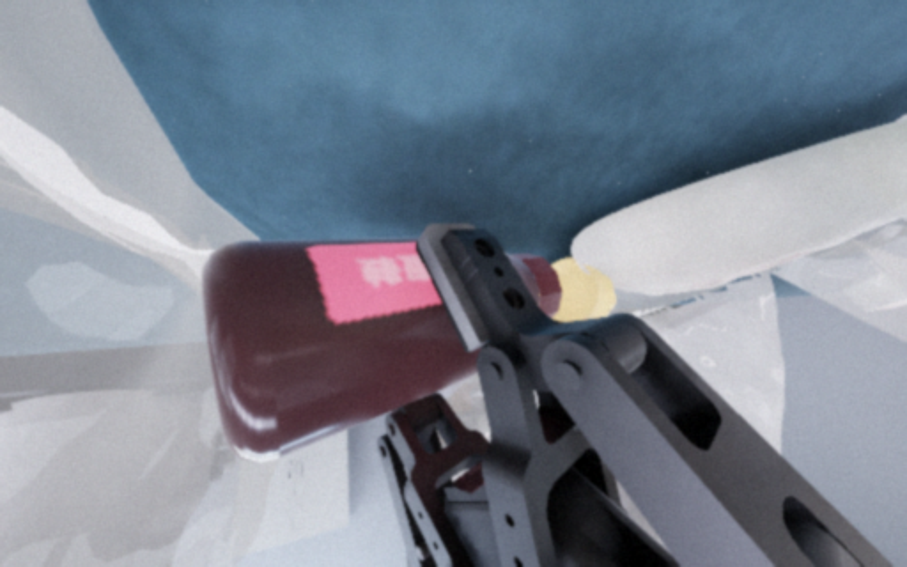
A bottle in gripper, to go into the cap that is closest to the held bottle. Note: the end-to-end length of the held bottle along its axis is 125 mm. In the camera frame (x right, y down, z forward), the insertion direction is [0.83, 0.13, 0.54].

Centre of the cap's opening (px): (564, 292)
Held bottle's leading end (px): (529, 290)
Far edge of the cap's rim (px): (539, 288)
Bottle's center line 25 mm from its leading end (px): (495, 297)
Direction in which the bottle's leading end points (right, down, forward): [0.78, -0.12, 0.62]
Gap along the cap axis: 39.7 mm
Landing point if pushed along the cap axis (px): (576, 298)
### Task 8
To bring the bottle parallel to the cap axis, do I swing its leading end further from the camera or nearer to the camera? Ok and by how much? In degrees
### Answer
7° nearer
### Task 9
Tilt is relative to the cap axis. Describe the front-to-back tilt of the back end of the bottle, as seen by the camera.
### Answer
Leaning toward the camera
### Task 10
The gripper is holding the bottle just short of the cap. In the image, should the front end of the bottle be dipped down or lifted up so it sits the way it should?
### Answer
down
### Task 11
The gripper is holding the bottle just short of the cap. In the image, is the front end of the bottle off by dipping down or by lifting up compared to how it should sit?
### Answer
up
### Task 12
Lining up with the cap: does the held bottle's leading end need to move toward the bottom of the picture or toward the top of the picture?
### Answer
Up
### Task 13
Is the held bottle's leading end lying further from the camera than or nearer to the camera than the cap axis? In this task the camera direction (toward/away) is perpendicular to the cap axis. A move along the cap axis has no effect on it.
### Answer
Nearer
